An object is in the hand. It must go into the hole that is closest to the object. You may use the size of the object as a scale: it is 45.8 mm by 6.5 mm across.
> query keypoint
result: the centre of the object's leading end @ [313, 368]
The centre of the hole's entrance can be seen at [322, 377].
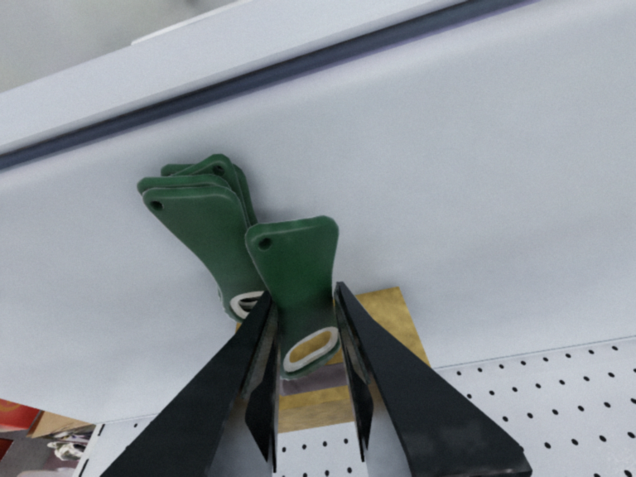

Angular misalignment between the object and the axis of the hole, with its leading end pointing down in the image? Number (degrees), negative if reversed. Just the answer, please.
5

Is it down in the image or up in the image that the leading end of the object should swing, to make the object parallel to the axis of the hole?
up

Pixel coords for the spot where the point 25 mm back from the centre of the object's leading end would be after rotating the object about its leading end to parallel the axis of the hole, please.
[302, 350]

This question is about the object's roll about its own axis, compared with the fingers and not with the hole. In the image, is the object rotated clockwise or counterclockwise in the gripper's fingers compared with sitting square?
counterclockwise

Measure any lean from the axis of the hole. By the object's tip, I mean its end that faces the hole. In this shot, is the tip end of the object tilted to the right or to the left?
It's tilted to the left.

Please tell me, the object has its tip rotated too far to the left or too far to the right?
Too far to the left.

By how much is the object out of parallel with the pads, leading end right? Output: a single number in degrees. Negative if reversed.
1

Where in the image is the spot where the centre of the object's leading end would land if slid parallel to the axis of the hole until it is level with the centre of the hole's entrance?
[316, 372]

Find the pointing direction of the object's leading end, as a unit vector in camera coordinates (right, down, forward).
[0.07, 0.79, 0.61]

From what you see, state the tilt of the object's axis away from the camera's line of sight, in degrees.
26

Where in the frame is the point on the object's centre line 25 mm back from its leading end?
[310, 346]

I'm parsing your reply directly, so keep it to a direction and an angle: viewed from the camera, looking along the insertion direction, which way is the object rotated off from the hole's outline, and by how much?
counterclockwise 26°
